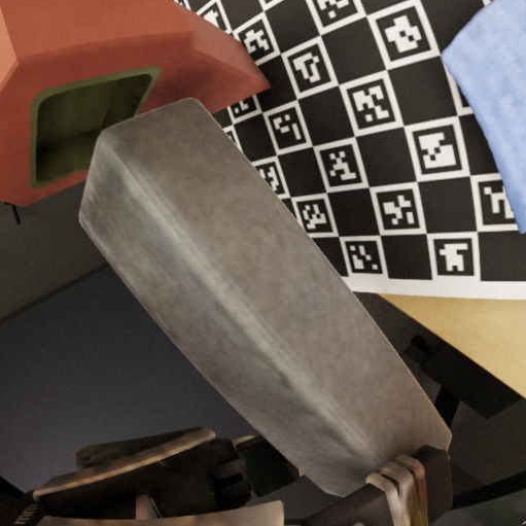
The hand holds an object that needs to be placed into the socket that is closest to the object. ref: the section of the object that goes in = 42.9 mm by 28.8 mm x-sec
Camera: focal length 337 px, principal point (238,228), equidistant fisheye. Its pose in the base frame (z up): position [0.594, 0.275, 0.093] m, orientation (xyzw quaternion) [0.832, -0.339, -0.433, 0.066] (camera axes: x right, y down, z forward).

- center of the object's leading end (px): (126,158)
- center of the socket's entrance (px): (86,133)
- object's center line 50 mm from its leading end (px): (247,311)
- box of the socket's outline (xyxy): [35, 71, 156, 186]
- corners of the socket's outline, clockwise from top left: (38,98), (156,71), (115,155), (35,186)
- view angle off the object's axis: 70 degrees
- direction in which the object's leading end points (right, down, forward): [-0.63, -0.78, -0.02]
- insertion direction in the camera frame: [-0.51, -0.86, 0.00]
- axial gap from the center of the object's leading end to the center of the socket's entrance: 15 mm
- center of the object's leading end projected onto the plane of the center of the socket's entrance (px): (103,114)
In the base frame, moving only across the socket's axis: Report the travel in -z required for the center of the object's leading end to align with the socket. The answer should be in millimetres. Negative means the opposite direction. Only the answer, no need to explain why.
-4
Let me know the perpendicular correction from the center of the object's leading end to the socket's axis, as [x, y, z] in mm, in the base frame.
[-7.7, 1.9, 3.7]
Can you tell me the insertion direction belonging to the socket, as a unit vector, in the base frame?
[0.24, 0.97, 0.00]
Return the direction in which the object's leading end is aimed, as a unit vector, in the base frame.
[0.16, 0.98, 0.12]
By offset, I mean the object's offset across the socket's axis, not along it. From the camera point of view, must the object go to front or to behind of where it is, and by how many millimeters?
To behind, 6 mm
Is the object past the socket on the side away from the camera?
No
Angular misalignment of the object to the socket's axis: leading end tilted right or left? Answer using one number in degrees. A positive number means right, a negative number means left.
-8
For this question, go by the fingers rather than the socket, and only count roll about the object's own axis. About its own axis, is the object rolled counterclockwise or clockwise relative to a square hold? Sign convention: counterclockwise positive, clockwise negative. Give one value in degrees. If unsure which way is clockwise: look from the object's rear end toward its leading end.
-17
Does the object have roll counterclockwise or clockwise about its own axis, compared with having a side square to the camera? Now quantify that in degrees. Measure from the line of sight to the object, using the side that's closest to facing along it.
clockwise, 31 degrees
